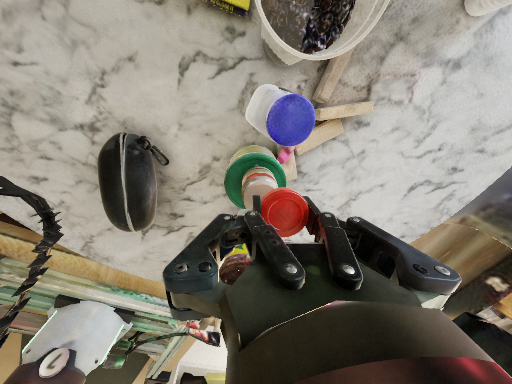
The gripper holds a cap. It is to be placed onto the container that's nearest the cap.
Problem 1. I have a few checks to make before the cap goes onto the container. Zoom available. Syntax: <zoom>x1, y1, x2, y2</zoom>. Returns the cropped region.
<zoom>210, 150, 320, 260</zoom>
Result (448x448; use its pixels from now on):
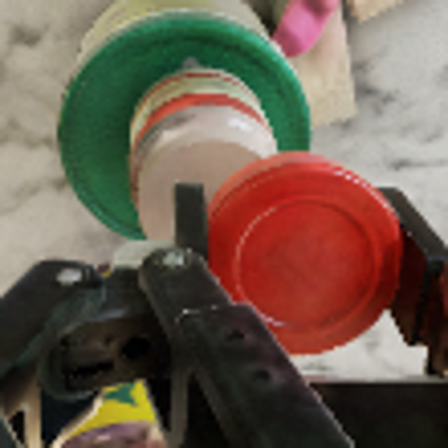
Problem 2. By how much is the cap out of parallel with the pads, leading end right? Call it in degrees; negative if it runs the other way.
1
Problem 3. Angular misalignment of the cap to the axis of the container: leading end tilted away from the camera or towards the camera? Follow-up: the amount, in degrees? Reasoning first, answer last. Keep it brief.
If it were straight, the cap would be seen about 35° from end-on
It's seen about 22° from end-on
Its tail end leans 35 - 22 = 13° towards the camera, so its leading end points away from the camera
So: Away, 13°
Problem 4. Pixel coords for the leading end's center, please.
[292, 244]
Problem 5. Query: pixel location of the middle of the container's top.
[210, 206]
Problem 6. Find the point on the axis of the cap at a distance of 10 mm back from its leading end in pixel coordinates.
[300, 259]
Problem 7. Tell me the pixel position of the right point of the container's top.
[282, 187]
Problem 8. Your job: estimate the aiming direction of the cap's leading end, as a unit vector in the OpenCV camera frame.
[-0.03, -0.24, 0.97]
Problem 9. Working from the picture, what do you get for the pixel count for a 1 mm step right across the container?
3.7
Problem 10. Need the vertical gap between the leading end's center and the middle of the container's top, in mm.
28.8 mm
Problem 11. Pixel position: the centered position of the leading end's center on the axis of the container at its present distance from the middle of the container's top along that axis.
[221, 267]
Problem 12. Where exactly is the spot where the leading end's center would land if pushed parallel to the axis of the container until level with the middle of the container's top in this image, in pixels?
[271, 185]
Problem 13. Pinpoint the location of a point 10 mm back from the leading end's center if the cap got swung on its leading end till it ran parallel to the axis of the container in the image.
[301, 268]
